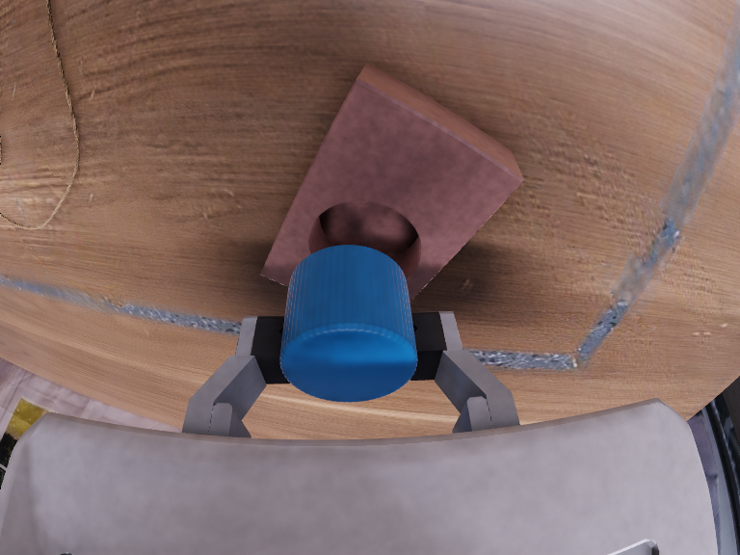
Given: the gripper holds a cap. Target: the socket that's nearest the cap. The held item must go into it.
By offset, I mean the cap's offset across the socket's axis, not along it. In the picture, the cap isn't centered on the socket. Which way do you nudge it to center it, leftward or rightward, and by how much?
Rightward, 3 mm

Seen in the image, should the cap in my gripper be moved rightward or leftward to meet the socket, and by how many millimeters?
Rightward, 3 mm

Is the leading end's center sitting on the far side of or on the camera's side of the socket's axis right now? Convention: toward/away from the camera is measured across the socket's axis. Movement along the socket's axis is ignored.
Camera's side

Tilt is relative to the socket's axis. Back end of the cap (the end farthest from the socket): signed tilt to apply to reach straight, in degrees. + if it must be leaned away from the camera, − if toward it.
3°

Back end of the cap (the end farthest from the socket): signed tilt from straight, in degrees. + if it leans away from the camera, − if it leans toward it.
-3°

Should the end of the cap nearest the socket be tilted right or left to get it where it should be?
right

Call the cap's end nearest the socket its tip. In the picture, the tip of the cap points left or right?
left

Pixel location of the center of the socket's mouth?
x=364, y=249

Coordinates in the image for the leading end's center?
x=348, y=291

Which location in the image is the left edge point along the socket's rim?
x=308, y=237

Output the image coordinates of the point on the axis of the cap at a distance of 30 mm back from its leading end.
x=348, y=361

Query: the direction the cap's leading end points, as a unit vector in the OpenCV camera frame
[-0.05, -0.68, 0.73]

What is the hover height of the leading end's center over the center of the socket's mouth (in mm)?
26 mm

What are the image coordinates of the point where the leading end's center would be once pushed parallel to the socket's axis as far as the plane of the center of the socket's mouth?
x=358, y=244

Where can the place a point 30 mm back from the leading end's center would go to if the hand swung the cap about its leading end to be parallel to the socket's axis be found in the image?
x=332, y=362
